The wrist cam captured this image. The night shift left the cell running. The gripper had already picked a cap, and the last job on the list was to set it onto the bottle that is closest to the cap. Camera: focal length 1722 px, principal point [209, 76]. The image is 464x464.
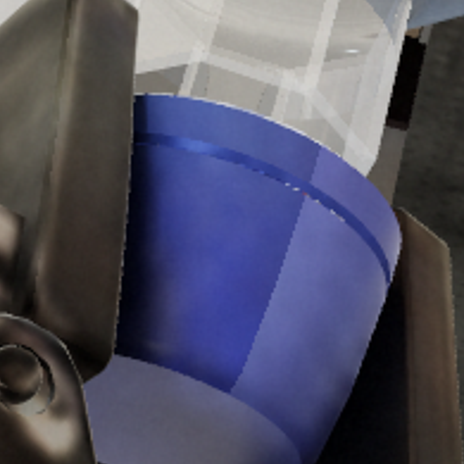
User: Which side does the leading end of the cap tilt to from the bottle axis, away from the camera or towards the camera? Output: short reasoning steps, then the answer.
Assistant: If it were straight, the cap would be seen about 60° from end-on
It's seen about 62° from end-on
Its back end leans 62 - 60 = 2° away from the camera, so its leading end points towards the camera
Answer: towards
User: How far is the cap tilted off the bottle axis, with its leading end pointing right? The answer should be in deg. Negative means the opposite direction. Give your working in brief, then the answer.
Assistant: Leading end at [220, 192]
20 mm back along its center line: [151, 406]
If it were straight, that would be at [159, 405]
The difference has a component of 7.4 px left
At about 12.75 px/mm, that's 7.4 / 12.75 = 0.6 mm
Its back end leans asin(0.6 / 20) = 2° that way, so its leading end points right
Answer: +2
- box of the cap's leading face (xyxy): [43, 83, 403, 286]
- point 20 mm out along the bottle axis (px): [167, 349]
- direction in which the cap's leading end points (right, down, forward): [0.28, -0.81, 0.52]
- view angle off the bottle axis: 58 degrees
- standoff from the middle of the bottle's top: 4.8 mm
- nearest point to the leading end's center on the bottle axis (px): [213, 190]
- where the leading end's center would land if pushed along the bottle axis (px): [233, 146]
